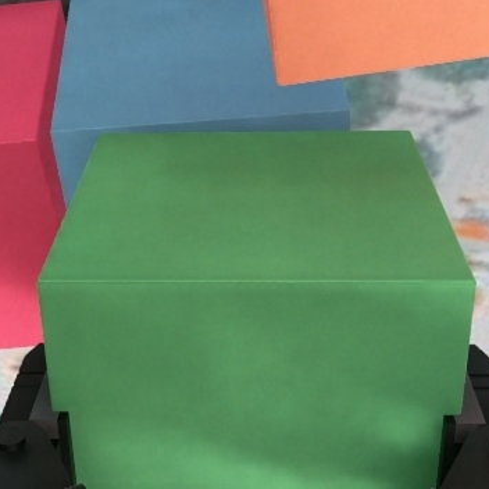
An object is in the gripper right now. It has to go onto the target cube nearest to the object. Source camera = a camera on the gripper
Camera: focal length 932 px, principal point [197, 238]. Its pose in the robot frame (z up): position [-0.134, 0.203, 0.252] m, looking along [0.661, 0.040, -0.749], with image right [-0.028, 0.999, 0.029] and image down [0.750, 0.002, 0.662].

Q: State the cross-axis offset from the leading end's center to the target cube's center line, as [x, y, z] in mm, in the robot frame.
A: [1.2, -10.4, 0.0]
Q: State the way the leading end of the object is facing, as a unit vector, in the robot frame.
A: [0.25, 0.09, -0.96]
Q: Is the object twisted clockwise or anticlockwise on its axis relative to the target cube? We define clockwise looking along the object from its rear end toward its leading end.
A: Clockwise
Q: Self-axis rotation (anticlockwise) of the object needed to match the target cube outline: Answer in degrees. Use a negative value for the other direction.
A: +2
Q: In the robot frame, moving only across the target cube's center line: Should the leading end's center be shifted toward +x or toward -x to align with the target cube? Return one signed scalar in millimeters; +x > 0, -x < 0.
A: +1.2
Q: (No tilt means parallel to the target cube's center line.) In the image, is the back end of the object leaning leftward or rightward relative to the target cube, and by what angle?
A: Leftward, 3°
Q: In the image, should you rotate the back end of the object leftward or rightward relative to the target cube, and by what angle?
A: Rightward, 3°
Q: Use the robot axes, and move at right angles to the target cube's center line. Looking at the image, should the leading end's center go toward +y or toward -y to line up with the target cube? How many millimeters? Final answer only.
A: 10.4 mm -y
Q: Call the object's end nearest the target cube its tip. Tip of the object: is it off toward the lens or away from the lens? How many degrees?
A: Away from the lens, 15°
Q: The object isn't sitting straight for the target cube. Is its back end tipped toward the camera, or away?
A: Toward
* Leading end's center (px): [253, 266]
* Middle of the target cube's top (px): [209, 233]
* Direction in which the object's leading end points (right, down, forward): [0.05, -0.45, 0.89]
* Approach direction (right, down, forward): [-0.03, -0.66, 0.75]
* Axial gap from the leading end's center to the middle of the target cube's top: 13.3 mm
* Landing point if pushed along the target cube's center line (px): [250, 230]
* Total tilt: 16°
